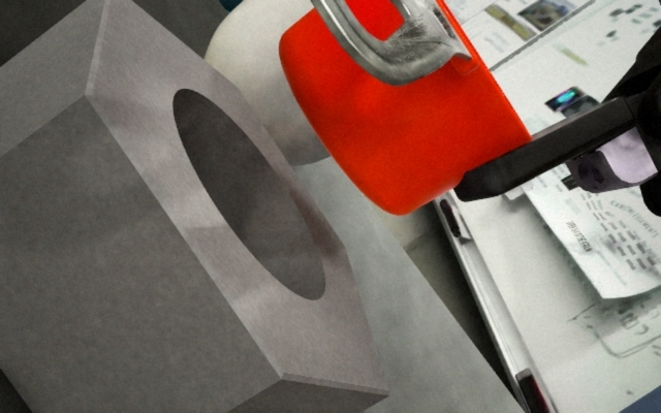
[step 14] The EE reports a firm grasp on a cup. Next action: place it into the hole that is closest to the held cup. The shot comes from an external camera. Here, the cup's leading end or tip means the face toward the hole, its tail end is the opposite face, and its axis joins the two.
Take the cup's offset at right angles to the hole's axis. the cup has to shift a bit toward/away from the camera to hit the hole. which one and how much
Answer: toward, 17 mm
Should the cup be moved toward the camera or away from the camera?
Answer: toward the camera
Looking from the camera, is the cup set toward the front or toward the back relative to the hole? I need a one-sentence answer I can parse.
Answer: It is set toward the back.
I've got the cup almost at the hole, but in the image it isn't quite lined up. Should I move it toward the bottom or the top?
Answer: bottom
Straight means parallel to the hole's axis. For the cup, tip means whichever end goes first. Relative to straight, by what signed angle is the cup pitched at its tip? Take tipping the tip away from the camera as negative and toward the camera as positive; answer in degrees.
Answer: -4°
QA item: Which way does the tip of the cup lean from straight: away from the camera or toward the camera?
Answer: The tip leans 4° away from the camera.
